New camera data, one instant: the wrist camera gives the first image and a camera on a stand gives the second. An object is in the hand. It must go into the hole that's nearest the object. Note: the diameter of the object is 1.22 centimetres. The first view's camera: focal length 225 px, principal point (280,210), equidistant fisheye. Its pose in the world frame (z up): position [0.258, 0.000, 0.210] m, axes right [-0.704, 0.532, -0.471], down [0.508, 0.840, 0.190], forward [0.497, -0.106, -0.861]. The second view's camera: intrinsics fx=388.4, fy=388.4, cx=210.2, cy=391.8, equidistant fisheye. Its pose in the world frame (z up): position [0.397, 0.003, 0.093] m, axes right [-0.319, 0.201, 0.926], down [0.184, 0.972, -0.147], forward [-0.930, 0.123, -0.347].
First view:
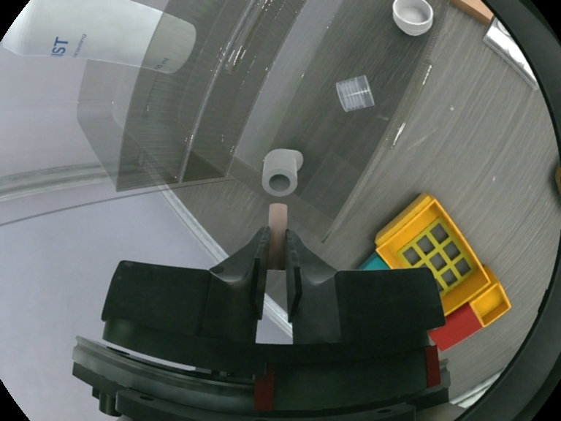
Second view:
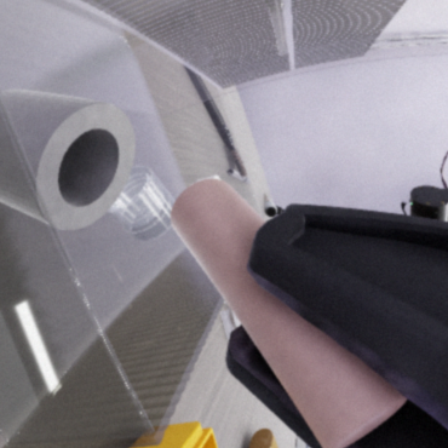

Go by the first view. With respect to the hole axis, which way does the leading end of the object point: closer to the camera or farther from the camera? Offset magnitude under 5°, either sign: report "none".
Closer
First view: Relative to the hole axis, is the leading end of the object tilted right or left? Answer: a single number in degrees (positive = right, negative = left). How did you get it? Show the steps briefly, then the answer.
Leading end at (278,206)
30 mm back along its center line: (276,249)
If it were straight, that would be at (277,239)
The difference has a component of 0.4 px left
At about 1.59 px/mm, that's 0.4 / 1.59 = 0.3 mm
Its rear end leans asin(0.3 / 30) = 1° that way, so its leading end points right
=> 1
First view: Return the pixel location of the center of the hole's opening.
(279,183)
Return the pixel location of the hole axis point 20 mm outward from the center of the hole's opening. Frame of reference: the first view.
(279,199)
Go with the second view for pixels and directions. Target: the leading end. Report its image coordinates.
(203,209)
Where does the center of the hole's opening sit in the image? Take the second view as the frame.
(90,168)
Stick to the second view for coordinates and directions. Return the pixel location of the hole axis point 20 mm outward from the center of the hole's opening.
(169,197)
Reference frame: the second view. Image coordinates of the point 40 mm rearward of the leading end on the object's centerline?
(351,399)
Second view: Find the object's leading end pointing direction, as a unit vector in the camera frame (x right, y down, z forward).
[-0.46, -0.80, 0.39]
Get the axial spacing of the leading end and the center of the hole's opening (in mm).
27.0 mm
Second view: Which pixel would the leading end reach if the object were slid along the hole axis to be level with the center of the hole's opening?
(91,165)
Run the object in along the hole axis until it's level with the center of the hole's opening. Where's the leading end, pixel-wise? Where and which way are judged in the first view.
(279,182)
